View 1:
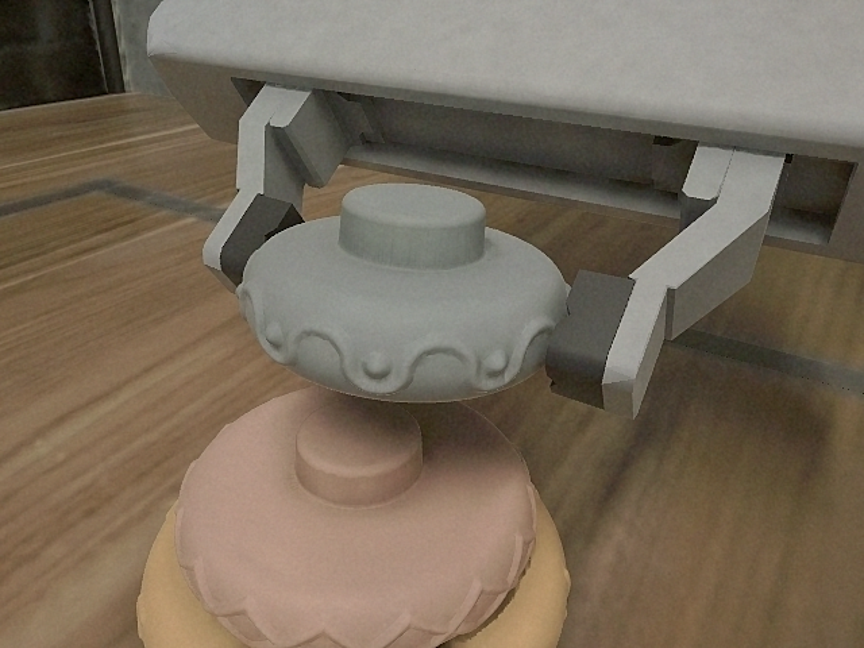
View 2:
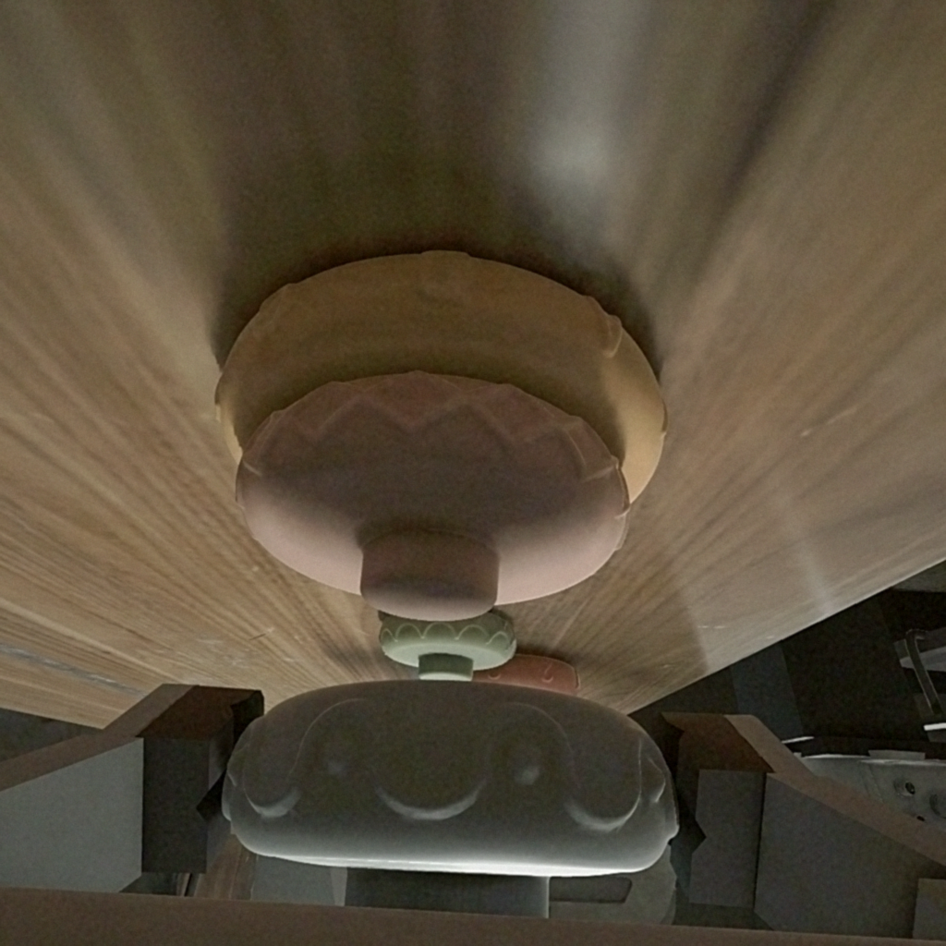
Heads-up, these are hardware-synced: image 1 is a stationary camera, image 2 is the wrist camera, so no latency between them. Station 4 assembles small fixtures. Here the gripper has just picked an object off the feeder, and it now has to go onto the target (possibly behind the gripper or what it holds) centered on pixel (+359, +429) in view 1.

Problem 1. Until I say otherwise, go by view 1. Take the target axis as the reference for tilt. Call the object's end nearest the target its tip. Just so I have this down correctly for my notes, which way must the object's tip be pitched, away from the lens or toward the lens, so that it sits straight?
Away
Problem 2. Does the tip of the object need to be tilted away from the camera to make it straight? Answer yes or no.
yes
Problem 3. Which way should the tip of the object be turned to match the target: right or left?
Right
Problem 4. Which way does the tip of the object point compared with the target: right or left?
Left
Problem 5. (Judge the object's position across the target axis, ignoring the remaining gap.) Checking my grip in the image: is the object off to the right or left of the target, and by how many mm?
Right, 9.3 mm
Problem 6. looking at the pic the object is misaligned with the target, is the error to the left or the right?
to the right
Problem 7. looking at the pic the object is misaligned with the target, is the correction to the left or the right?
to the left
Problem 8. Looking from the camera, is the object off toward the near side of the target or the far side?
Far side
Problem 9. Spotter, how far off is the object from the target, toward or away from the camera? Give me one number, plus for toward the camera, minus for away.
-2.3 mm
